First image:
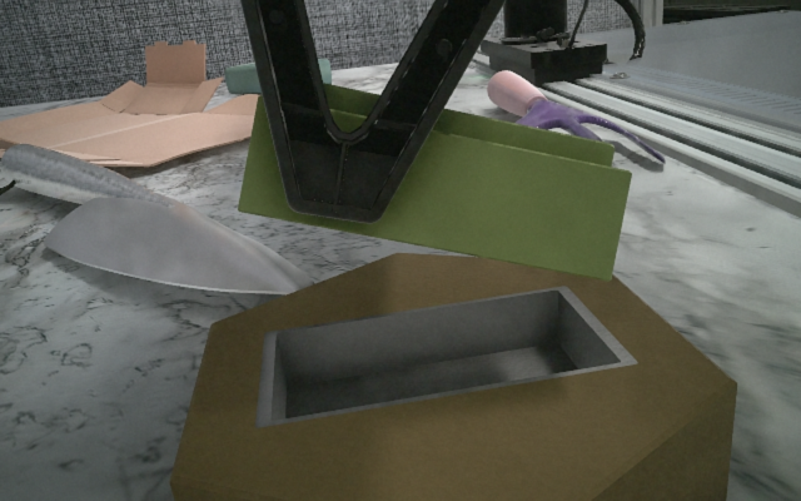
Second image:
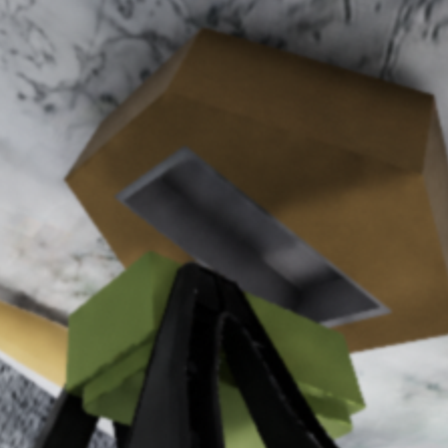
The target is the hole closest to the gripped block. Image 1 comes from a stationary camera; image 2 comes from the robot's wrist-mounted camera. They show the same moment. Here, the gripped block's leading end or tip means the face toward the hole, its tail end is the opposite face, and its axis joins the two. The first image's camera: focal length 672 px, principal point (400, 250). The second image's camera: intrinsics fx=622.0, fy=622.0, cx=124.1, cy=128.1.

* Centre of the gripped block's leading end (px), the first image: (418, 244)
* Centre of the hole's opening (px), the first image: (433, 346)
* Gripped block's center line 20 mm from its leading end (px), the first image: (438, 138)
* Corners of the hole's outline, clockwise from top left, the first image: (276, 333), (557, 289), (622, 362), (270, 421)
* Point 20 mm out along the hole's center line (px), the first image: (425, 255)
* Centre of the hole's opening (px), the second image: (246, 251)
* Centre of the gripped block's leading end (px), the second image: (210, 324)
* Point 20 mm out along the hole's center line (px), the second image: (223, 315)
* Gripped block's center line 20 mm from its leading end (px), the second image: (221, 406)
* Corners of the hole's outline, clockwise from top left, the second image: (122, 200), (190, 154), (381, 307), (291, 330)
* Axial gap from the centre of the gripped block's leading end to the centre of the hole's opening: 23.3 mm
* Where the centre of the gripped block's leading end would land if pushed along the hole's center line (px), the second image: (237, 250)
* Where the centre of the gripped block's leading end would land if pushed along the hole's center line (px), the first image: (428, 352)

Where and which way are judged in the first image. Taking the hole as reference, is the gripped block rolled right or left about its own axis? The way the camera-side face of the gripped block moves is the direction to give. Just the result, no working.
Left

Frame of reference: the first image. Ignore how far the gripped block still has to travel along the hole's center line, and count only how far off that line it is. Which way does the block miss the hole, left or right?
left

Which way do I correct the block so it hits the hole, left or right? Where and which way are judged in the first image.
right

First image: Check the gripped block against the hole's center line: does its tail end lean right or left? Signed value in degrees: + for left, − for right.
-16

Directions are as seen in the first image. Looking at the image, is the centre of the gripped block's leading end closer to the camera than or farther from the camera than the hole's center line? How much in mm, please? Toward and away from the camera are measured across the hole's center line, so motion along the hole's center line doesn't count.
Closer, 2.2 mm

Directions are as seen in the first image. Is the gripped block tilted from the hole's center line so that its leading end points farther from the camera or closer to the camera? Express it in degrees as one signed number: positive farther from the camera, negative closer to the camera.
-20

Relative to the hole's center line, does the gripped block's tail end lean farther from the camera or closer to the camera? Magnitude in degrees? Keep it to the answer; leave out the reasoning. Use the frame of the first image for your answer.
Farther, 20°

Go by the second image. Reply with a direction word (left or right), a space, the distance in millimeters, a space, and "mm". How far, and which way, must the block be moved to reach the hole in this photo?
right 2.2 mm

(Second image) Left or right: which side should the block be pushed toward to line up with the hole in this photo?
right
